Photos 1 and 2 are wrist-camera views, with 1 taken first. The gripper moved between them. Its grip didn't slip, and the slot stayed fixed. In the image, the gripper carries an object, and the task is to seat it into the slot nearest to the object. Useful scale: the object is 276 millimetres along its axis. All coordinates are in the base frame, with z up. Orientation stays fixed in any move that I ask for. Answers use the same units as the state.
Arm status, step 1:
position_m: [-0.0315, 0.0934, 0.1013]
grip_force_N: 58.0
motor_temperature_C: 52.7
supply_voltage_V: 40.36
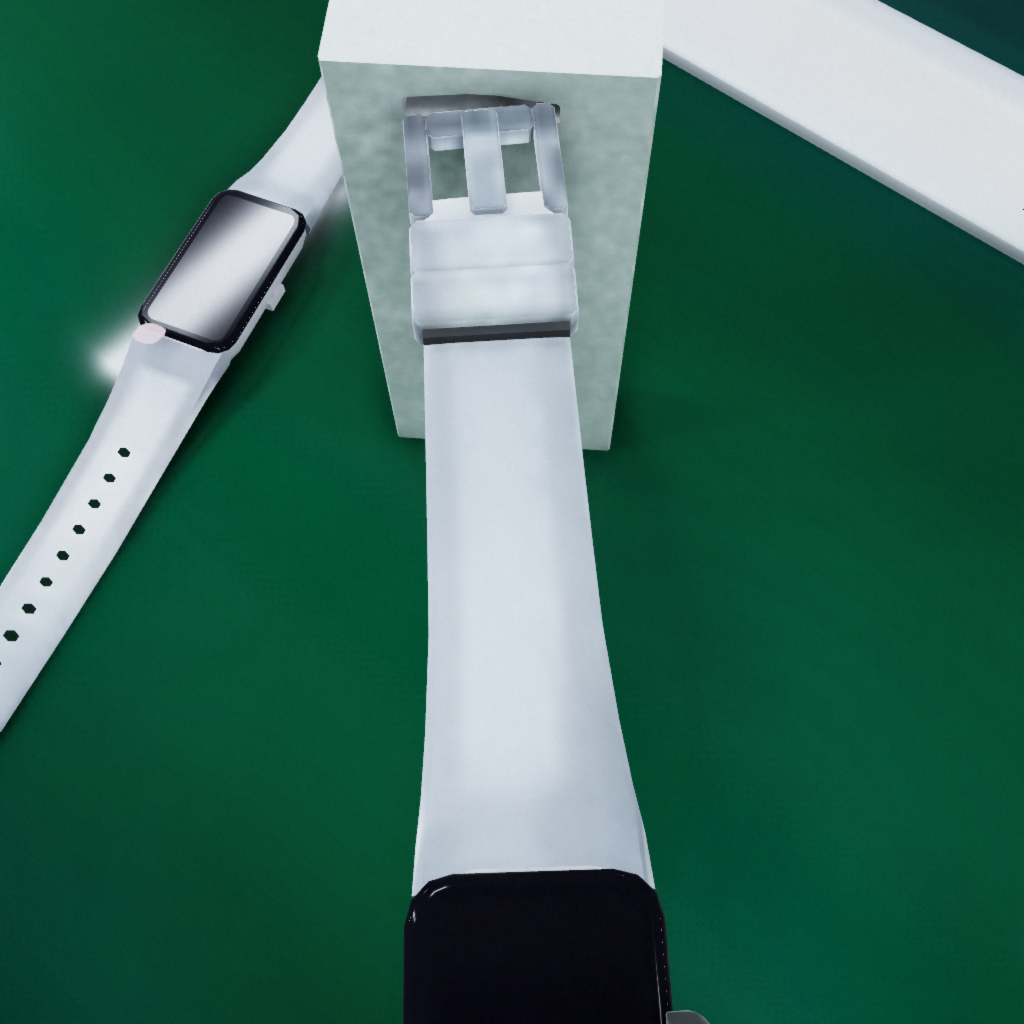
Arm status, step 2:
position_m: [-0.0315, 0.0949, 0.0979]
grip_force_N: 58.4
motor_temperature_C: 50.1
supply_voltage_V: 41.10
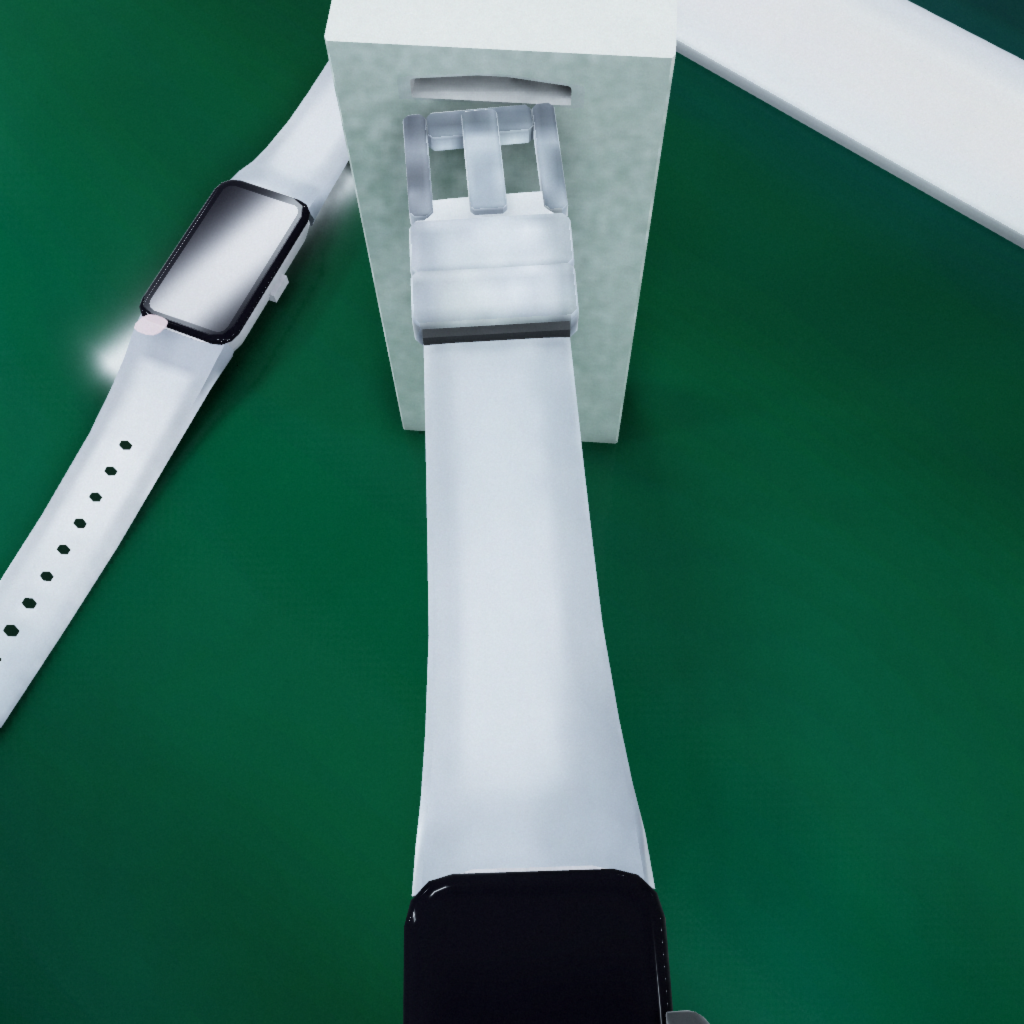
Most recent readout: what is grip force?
58.4 N
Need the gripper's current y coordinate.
0.0949 m
